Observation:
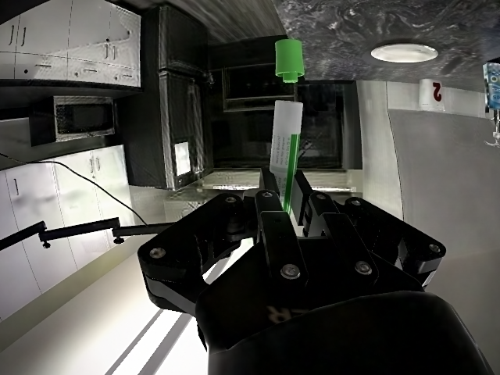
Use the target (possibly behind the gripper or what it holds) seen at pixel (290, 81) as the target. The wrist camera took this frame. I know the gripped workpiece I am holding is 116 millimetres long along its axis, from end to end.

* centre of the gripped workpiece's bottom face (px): (289, 101)
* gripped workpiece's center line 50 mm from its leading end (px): (282, 178)
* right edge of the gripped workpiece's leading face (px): (303, 102)
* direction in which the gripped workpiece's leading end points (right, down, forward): [0.06, -0.93, -0.36]
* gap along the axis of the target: 13.8 mm
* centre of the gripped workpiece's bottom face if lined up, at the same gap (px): (291, 102)
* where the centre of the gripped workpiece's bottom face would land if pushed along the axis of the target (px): (288, 79)
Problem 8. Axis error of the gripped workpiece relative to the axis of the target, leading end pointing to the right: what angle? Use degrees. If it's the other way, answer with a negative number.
7
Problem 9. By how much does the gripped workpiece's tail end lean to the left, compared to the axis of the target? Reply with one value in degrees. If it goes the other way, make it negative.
7
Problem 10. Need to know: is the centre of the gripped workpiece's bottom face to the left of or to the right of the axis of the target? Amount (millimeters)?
left, 1.3 mm
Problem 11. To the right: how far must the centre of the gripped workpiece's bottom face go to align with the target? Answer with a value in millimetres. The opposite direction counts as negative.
1.3
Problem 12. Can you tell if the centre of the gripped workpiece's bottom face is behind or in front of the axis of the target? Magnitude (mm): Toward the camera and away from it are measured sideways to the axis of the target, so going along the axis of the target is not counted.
Unclear from this view: probably between 19.0 mm in front and 1.0 mm in front. A closer look or another angle would help.
